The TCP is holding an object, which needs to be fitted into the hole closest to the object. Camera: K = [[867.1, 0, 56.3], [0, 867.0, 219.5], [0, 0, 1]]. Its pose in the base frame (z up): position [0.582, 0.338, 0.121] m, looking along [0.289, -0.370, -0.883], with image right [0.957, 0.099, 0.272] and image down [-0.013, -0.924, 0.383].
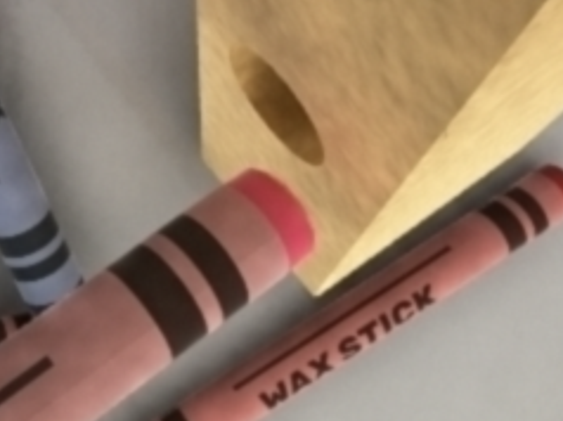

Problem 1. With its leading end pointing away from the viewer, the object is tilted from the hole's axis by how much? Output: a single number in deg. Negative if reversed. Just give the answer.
11
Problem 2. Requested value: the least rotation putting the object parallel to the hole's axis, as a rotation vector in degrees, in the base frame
[6, -7, 6]
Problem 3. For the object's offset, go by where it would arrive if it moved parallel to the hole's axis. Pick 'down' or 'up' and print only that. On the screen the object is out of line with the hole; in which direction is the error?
down
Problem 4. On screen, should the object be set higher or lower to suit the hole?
higher
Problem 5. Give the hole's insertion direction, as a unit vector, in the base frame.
[0.78, 0.63, 0.00]
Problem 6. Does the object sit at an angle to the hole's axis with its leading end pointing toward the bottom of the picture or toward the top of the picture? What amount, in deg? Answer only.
0 deg
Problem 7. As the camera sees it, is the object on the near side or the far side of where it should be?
the near side
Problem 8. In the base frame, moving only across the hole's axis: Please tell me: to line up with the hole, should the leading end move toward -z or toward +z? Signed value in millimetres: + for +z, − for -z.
-9.4
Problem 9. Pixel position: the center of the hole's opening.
(274, 105)
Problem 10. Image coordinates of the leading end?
(281, 208)
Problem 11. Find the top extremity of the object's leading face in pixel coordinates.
(249, 165)
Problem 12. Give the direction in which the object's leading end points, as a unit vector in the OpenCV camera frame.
[0.81, -0.56, 0.18]
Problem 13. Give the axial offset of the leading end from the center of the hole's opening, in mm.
6.2 mm
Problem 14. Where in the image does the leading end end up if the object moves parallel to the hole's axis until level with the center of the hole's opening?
(347, 160)
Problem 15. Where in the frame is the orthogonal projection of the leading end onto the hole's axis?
(215, 148)
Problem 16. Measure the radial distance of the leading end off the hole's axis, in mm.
9.6 mm
